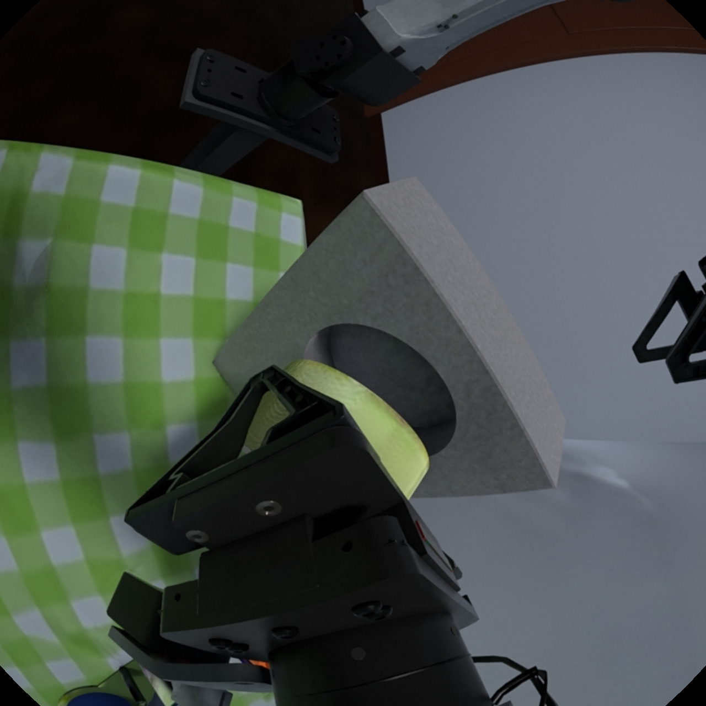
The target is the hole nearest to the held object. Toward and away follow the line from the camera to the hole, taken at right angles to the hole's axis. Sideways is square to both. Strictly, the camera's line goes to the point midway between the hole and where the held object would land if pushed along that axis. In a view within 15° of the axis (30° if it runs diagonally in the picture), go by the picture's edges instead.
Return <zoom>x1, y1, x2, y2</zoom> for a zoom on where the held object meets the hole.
<zoom>260, 220, 540, 500</zoom>
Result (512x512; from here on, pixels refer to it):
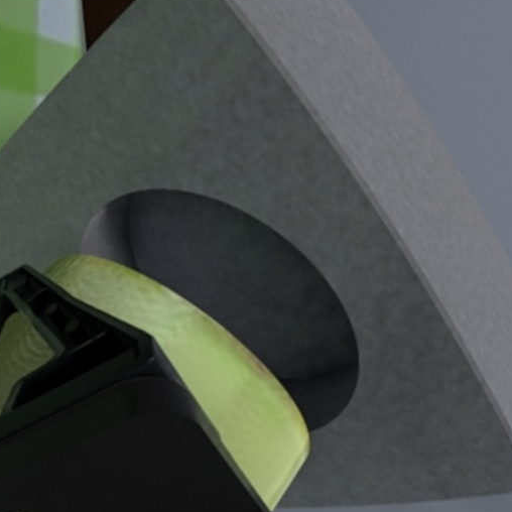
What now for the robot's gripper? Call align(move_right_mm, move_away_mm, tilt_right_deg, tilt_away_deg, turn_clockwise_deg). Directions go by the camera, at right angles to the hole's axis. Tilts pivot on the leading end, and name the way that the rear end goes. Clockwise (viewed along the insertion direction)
align(0.8, -4.8, 0, -13, 0)
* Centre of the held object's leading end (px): (169, 371)
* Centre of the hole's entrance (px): (206, 329)
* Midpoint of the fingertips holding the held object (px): (97, 401)
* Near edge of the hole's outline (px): (279, 233)
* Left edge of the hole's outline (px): (83, 234)
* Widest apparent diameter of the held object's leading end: 319 px
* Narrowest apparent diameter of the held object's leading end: 109 px
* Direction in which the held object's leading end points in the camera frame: [0.58, -0.66, 0.48]
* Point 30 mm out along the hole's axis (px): (145, 407)
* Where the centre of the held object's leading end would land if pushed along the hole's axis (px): (197, 335)
